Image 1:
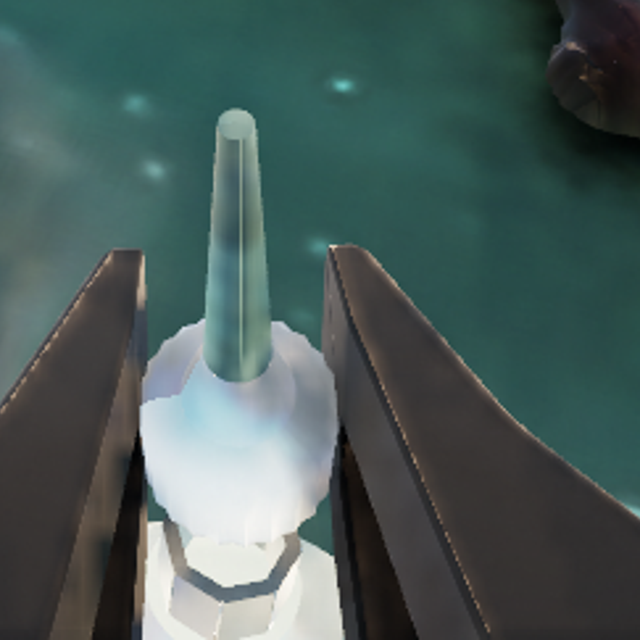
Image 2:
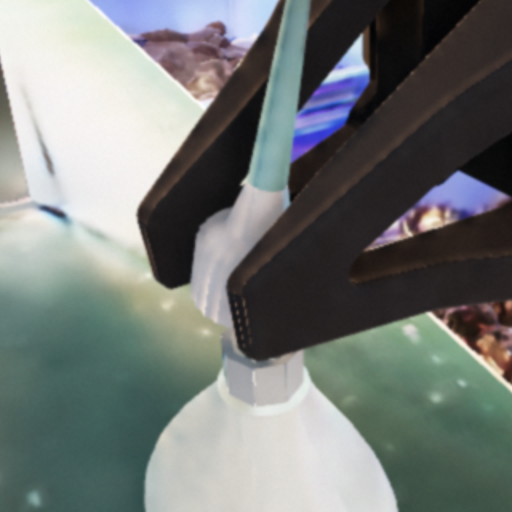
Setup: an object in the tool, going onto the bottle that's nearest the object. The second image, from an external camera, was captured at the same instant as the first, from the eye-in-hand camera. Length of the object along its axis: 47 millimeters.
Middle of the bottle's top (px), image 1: [231, 536]
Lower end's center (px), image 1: [238, 452]
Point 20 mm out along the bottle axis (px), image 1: [254, 408]
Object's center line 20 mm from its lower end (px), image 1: [237, 340]
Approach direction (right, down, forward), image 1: [-0.05, 0.73, 0.68]
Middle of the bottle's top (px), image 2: [261, 339]
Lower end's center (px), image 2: [247, 296]
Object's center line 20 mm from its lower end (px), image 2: [269, 171]
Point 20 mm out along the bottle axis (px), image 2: [257, 227]
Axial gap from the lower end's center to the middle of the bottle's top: 9.6 mm
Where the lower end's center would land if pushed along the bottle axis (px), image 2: [250, 348]
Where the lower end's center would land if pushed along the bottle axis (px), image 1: [228, 510]
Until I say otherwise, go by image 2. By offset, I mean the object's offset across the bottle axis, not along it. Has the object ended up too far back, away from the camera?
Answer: No
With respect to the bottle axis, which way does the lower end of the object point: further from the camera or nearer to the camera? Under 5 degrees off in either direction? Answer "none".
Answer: none
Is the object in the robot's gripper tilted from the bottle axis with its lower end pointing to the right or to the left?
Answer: Left
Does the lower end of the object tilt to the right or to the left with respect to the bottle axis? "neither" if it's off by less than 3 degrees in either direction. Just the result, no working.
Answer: Left
